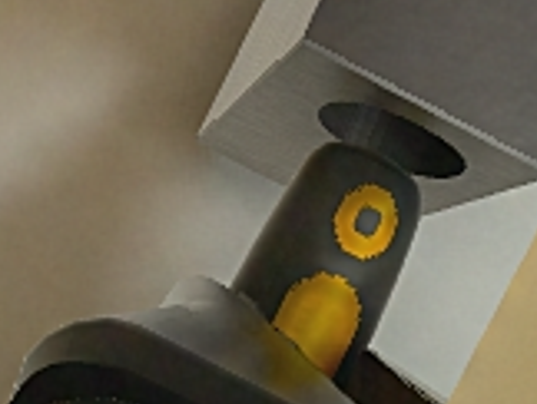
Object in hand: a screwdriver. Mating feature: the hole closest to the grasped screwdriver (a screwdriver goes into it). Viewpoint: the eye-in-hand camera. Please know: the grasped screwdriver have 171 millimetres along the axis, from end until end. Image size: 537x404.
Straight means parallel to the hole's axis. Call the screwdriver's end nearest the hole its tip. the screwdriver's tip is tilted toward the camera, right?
yes
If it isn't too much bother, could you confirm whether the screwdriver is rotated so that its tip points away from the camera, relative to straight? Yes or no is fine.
No
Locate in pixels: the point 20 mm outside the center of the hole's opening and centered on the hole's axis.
(325, 302)
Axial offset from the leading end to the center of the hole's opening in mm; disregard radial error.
2 mm
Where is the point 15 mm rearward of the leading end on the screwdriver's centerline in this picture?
(320, 271)
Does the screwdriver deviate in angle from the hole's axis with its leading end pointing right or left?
Right
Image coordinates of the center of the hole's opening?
(390, 141)
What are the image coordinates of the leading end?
(379, 154)
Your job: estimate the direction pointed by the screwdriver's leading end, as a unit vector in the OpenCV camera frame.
[0.46, -0.87, 0.20]
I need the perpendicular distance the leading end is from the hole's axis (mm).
1 mm
